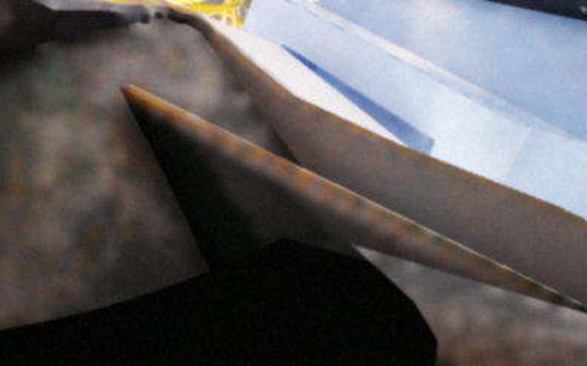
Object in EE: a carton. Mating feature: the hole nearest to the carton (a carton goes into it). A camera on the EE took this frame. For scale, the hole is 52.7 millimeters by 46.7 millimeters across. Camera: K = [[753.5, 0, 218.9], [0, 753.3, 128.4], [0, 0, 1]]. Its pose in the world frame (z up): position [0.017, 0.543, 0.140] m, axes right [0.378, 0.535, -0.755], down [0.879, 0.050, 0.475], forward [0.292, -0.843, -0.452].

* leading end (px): [287, 186]
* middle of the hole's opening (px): [301, 188]
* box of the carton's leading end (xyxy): [196, 47, 416, 355]
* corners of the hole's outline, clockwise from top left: [282, 43], [436, 141], [325, 365], [207, 221]
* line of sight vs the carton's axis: 52.1°
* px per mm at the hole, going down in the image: 4.9
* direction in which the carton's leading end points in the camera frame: [0.81, 0.26, 0.52]
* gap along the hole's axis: 3.6 mm
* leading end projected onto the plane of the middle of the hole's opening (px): [300, 189]
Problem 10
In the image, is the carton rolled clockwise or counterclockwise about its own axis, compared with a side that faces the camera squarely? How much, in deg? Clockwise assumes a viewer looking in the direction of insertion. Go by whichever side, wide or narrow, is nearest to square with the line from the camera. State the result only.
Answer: clockwise, 20.9°
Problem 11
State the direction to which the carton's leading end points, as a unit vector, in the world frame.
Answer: [0.69, 0.00, -0.72]
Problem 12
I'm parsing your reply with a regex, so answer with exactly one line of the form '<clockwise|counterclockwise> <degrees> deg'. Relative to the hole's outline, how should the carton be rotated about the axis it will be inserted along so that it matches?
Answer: counterclockwise 2.9 deg
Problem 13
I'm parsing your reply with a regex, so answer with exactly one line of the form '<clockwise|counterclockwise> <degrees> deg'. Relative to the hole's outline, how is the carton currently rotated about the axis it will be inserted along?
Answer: clockwise 2.9 deg
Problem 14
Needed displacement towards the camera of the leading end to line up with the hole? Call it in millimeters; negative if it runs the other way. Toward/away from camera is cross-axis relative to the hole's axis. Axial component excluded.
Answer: 0.2
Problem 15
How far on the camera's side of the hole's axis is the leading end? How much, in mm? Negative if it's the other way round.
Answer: -0.2
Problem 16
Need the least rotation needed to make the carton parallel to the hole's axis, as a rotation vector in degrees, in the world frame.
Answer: [0, 4, 0]
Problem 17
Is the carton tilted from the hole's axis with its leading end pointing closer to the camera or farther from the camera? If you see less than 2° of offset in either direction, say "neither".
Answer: neither
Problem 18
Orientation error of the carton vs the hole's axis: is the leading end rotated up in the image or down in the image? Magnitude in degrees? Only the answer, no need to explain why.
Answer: down, 4.4°
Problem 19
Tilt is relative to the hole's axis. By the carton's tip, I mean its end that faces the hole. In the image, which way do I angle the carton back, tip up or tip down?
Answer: Tip up
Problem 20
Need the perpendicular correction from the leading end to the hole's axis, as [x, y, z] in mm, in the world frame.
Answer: [-0.2, 0.2, -0.1]
